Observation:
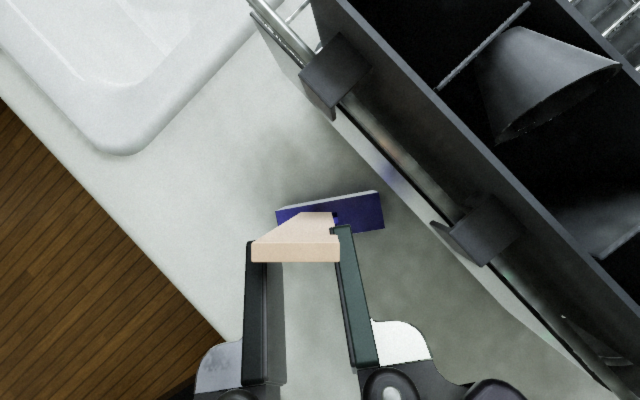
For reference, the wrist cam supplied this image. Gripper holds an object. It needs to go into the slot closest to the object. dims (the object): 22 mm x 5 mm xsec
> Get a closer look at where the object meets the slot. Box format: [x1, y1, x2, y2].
[270, 140, 370, 240]
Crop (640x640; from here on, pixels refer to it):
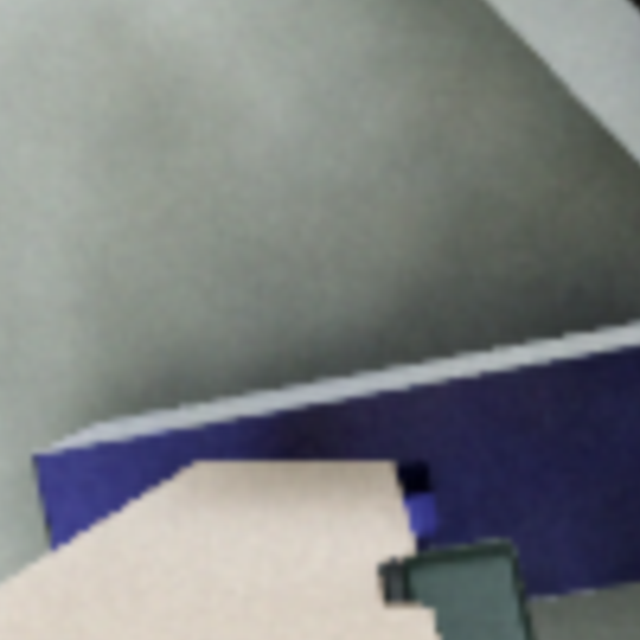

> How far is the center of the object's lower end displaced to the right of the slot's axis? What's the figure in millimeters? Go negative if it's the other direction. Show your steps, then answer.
Leading end at (294, 483), slot at (325, 515)
Gap along the axis ≈ 8.1 mm
Pushed straight in, it lands at (301, 474)
Its miss has a component of 23.8 px to the left
Scale that way ≈ 8.59 px/mm
Offset = 23.8 / 8.59 = 2.8 mm
Answer: -2.8

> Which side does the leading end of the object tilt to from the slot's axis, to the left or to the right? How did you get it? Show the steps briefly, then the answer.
Leading end at (294, 483)
50 mm back along its center line: (271, 524)
If it were straight, that would be at (236, 558)
The difference has a component of 35.2 px to the right
At about 11.82 px/mm, that's 35.2 / 11.82 = 3.0 mm
Its back end leans asin(3.0 / 50) = 3° that way, so its leading end points to the left
Answer: left

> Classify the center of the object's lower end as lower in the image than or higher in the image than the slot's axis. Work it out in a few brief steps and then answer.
Leading end at (294, 483), slot at (325, 515)
Gap along the axis ≈ 8.1 mm
Pushed straight in, it lands at (301, 474)
Its miss has a component of 40.8 px toward the top of the picture
Scale that way ≈ 8.56 px/mm
Offset = 40.8 / 8.56 = 4.8 mm
Answer: higher

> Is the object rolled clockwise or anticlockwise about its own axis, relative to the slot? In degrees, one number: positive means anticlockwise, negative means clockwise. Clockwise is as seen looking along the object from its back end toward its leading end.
-10

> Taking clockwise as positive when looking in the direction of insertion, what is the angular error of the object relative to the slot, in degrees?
10°

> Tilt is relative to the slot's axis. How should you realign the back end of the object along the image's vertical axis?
Tilt it down

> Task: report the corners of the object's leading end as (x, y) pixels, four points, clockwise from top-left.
(196, 461), (393, 460), (393, 505), (196, 505)

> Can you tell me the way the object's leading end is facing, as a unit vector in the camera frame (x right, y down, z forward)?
[0.02, -0.01, 1.00]
